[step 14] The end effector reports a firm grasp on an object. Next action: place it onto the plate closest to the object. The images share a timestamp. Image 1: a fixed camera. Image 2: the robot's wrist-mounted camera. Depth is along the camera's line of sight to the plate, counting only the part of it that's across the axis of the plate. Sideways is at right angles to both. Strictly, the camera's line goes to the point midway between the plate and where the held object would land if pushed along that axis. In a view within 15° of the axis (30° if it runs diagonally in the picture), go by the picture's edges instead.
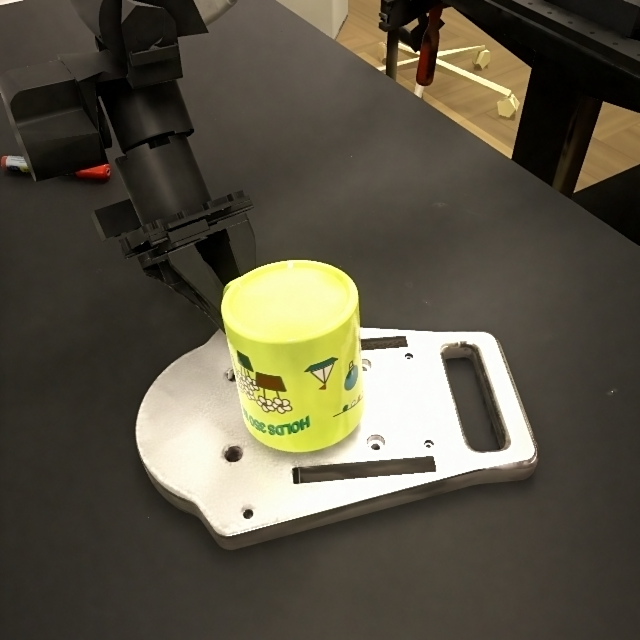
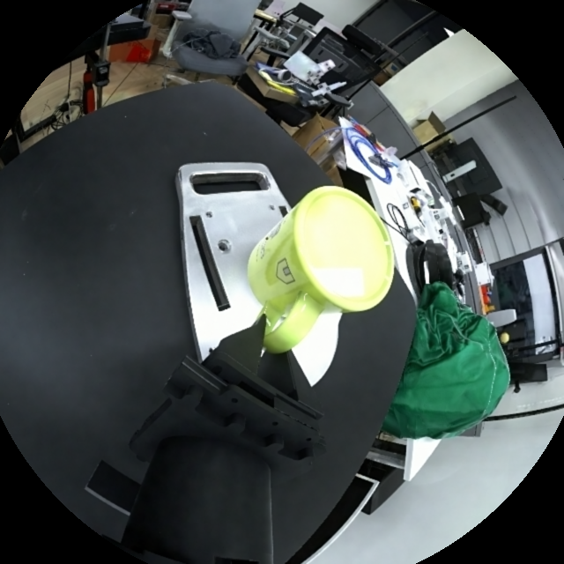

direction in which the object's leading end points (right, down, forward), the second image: [-0.40, 0.17, 0.90]
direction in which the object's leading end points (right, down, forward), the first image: [0.08, 0.78, 0.62]
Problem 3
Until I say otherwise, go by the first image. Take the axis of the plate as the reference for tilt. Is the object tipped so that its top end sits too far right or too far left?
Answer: left
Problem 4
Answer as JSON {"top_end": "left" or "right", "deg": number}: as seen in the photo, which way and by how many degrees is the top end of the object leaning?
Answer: {"top_end": "left", "deg": 2}
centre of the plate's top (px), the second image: (264, 265)
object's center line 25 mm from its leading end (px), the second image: (301, 268)
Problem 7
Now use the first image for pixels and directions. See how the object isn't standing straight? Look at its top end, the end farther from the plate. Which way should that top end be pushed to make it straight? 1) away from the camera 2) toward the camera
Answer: 2
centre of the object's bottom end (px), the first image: (303, 405)
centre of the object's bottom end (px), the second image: (288, 274)
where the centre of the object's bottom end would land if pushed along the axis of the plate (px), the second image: (279, 278)
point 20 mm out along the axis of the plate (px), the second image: (273, 259)
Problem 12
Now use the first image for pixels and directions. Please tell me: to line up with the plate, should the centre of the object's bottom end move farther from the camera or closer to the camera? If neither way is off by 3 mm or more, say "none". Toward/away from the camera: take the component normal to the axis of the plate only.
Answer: farther
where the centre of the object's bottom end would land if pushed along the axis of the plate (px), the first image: (305, 420)
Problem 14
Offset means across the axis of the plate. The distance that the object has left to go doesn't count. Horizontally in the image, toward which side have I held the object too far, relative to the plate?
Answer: The left.
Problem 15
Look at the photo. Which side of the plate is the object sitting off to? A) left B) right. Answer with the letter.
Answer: A
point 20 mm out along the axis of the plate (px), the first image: (327, 388)
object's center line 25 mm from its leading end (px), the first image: (300, 380)
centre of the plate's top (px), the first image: (328, 404)
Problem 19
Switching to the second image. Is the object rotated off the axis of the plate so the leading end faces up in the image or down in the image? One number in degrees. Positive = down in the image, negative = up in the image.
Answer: 0
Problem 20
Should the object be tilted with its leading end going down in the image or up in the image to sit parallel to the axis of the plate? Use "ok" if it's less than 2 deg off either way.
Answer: ok
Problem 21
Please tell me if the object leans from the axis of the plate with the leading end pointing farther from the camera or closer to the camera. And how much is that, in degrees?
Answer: 9 deg farther
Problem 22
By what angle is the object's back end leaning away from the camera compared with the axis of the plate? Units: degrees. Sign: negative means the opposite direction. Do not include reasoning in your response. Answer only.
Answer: -9
